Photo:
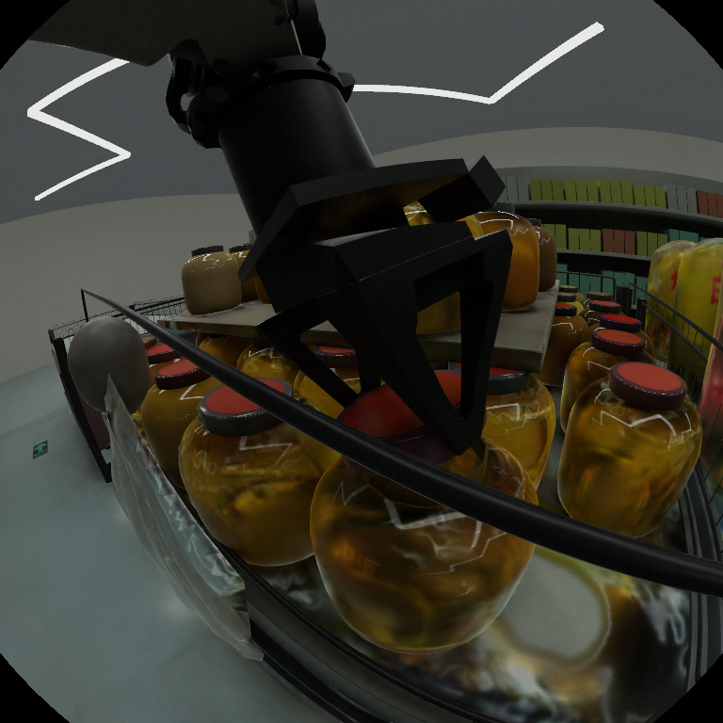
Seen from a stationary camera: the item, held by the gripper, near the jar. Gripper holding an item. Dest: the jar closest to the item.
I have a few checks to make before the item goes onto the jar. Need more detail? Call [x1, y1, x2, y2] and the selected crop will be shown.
[280, 350, 540, 610]
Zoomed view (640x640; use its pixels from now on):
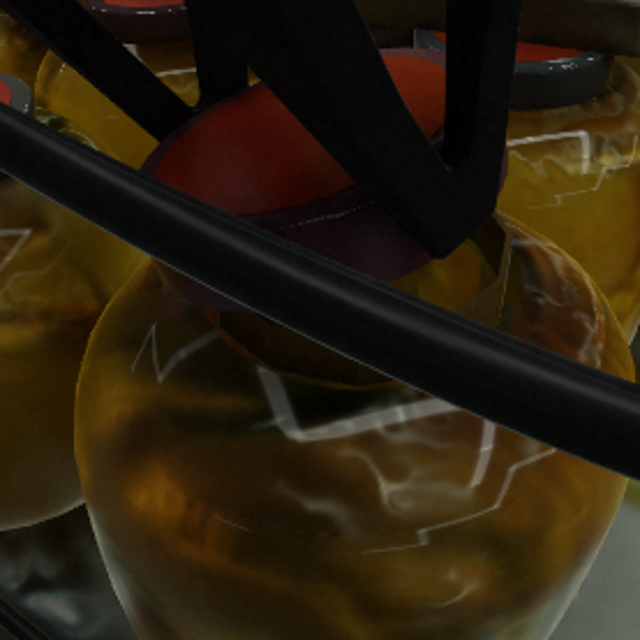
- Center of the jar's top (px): (359, 237)
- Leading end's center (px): (326, 192)
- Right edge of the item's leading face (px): (507, 141)
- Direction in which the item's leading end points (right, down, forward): [0.34, 0.91, 0.23]
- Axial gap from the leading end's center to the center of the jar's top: 11.0 mm
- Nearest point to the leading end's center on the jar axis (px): (360, 190)
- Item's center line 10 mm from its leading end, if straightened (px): (325, 147)
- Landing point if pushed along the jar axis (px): (327, 239)
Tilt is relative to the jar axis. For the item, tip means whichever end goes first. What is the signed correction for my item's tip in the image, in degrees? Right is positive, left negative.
-16°
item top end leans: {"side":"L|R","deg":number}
{"side":"L","deg":16}
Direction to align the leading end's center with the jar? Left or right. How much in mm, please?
Right, 6.6 mm
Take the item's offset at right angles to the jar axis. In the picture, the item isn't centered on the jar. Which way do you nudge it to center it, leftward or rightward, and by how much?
Rightward, 6.6 mm
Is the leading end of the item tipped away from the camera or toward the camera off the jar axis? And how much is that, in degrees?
Toward, 2 degrees
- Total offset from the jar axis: 6.6 mm
